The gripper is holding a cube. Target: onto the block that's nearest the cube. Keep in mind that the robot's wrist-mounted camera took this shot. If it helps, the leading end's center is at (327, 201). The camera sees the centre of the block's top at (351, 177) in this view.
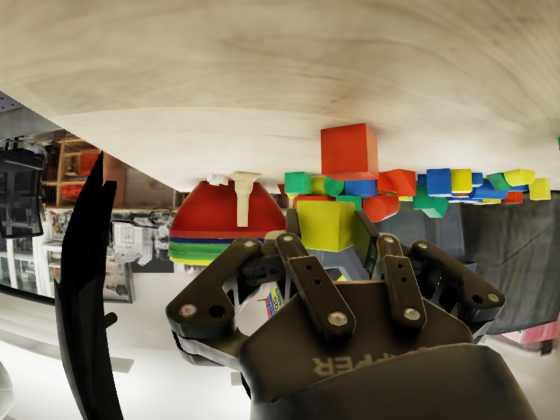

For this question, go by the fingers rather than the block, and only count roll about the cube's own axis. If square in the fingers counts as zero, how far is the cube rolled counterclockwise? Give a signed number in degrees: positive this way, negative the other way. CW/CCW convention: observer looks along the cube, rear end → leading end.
34
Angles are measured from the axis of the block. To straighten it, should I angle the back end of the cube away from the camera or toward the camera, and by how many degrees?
Toward the camera, 2 degrees
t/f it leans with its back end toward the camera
false
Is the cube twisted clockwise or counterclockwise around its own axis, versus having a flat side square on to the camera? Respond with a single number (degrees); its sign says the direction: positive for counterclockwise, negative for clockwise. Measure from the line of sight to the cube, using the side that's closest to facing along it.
23
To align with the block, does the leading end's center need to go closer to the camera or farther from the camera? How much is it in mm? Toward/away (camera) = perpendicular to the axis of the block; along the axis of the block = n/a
Hard to tell from this view: probably between 18 mm closer and 0 mm. I'd look again from closer, or from another side.
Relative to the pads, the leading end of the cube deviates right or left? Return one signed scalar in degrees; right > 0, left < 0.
0
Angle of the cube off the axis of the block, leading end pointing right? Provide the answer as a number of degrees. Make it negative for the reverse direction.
2
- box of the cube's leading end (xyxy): [296, 200, 355, 202]
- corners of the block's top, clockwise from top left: (320, 175), (368, 172), (379, 179), (338, 181)
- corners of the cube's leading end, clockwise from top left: (296, 200), (340, 201), (355, 202), (317, 201)
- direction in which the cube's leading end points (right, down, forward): [0.03, -1.00, -0.02]
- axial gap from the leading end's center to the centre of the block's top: 15 mm
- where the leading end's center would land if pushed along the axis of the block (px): (327, 178)
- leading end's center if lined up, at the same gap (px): (352, 201)
